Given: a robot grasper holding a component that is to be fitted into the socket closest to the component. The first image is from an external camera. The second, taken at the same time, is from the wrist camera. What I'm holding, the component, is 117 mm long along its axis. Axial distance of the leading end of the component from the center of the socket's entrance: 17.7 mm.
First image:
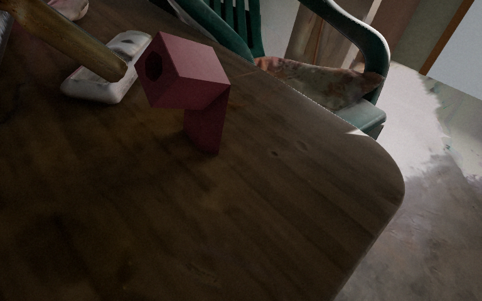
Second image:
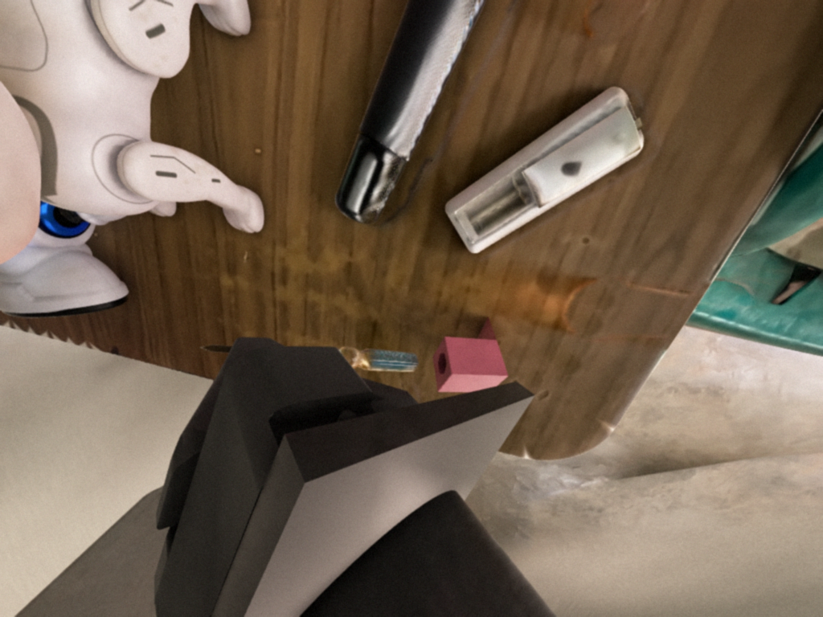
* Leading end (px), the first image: [122, 73]
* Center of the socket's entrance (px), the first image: [153, 66]
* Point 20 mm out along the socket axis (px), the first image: [116, 59]
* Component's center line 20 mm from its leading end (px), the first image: [80, 46]
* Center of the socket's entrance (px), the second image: [442, 363]
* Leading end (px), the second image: [414, 362]
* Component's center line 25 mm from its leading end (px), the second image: [384, 360]
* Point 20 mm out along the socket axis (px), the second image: [413, 362]
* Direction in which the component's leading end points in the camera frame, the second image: [0.74, 0.18, 0.64]
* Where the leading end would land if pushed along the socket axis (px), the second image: [439, 363]
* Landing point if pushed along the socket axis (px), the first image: [154, 78]
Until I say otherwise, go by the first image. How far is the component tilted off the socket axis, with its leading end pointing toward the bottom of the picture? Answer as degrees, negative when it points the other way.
26
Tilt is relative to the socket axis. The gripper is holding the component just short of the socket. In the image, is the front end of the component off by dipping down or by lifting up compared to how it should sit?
down
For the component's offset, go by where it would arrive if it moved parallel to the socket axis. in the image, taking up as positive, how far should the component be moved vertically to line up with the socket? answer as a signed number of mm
+5.9 mm
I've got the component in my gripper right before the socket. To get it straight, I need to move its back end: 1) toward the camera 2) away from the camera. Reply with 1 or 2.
1
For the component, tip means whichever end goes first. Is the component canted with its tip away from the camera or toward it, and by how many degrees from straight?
Tip toward the camera, 9°
